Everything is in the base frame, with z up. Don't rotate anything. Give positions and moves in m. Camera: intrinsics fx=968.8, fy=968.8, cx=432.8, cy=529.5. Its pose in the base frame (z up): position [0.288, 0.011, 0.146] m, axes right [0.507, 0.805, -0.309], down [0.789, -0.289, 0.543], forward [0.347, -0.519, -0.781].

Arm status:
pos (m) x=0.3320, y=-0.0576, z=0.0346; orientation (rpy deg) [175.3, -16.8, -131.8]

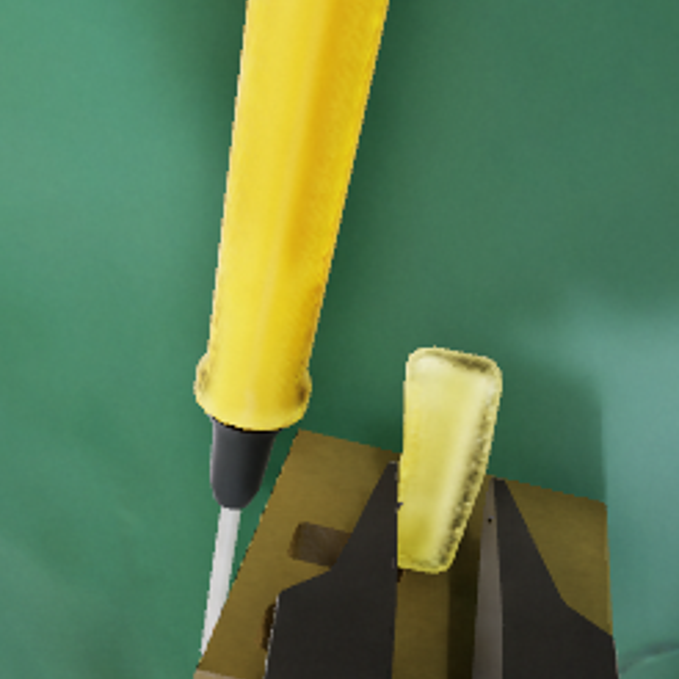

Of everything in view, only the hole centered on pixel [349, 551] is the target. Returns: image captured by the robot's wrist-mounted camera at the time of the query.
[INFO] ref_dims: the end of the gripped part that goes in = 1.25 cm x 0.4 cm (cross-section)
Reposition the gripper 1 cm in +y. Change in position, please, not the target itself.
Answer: x=0.0000, y=0.0100, z=0.0000
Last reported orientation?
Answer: [175.3, -16.8, -131.8]
